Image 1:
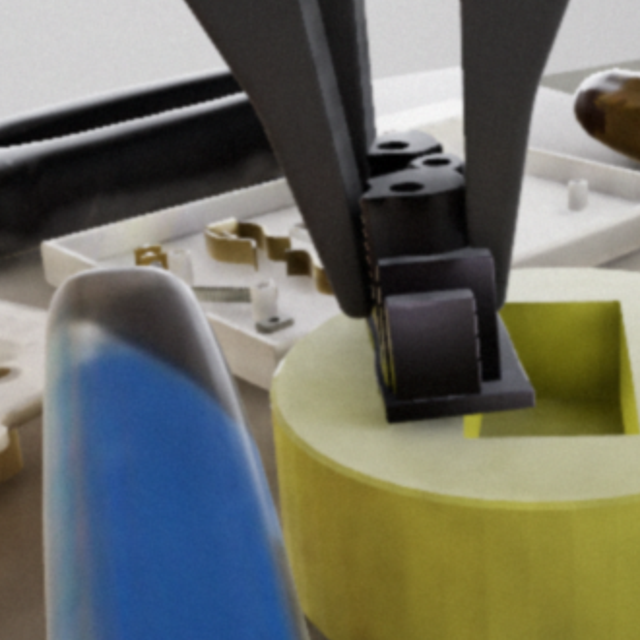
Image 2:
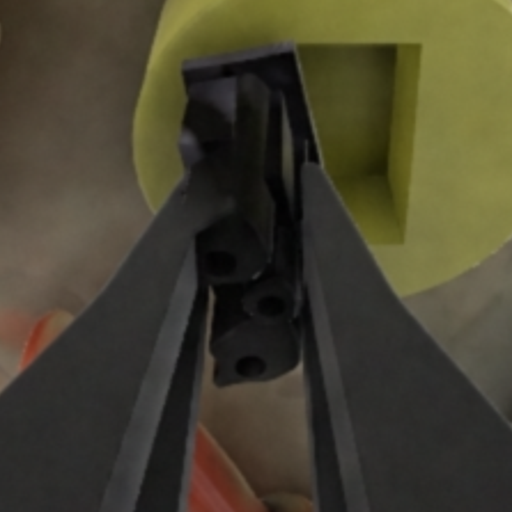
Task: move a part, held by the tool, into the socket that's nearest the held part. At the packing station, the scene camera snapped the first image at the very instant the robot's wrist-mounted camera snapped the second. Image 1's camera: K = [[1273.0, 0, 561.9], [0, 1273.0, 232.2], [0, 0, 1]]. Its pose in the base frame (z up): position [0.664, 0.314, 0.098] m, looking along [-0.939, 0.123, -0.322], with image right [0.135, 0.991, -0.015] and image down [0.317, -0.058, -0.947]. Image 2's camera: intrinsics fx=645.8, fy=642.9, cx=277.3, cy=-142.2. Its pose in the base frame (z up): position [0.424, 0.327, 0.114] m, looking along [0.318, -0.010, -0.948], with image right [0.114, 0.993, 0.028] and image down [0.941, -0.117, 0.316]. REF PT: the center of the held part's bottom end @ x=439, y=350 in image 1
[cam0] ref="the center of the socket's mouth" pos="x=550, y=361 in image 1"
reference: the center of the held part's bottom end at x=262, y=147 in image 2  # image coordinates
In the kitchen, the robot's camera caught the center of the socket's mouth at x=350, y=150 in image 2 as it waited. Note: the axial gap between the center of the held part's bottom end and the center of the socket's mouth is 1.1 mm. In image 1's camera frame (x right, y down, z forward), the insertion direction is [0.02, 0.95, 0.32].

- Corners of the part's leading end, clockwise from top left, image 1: x=360, y=301, x=484, y=289, x=536, y=408, x=383, y=426
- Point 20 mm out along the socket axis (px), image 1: x=547, y=220
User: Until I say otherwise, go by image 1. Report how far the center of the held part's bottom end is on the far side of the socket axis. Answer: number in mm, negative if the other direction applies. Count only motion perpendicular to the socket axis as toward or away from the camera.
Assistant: 3
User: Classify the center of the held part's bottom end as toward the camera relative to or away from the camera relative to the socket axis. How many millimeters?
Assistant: Away, 3 mm
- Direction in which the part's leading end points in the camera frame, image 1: [0.01, 0.94, 0.33]
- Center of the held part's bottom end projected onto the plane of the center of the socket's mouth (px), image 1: x=440, y=357
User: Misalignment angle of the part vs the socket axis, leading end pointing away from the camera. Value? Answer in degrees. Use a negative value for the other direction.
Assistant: 1
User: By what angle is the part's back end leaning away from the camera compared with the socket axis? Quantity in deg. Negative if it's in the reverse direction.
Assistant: -1
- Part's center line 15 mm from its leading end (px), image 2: x=263, y=224
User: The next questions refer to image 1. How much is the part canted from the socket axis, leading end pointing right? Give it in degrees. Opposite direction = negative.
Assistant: 0
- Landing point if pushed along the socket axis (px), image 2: x=262, y=142
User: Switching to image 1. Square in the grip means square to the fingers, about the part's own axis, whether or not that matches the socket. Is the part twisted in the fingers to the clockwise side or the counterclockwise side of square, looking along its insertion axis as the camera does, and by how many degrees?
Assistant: the counterclockwise side, 12 degrees
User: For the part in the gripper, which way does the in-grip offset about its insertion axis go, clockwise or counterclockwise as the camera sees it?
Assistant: counterclockwise
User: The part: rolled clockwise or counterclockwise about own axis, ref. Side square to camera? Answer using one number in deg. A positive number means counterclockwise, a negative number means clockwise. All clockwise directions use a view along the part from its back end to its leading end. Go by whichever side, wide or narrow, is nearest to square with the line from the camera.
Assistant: 6
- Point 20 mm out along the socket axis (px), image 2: x=369, y=255
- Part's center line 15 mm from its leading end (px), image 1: x=434, y=246
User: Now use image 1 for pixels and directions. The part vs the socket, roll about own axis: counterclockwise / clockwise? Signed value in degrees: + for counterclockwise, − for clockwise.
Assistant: 12
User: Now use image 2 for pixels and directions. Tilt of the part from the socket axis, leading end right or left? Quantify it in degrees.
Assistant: 0 degrees
